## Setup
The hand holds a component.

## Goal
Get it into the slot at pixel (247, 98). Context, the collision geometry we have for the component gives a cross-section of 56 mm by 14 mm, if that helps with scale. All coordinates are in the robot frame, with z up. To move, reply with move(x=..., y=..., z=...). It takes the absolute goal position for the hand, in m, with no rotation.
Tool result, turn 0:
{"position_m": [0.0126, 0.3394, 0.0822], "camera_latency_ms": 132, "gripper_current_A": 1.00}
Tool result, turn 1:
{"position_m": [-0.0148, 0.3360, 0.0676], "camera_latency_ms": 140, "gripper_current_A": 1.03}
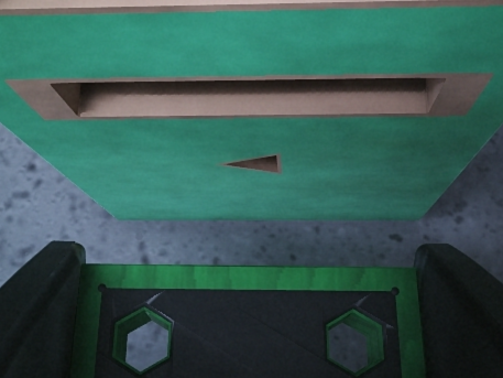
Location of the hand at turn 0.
[0.0126, 0.3394, 0.0822]
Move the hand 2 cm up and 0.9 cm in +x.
move(x=-0.0058, y=0.3360, z=0.0876)
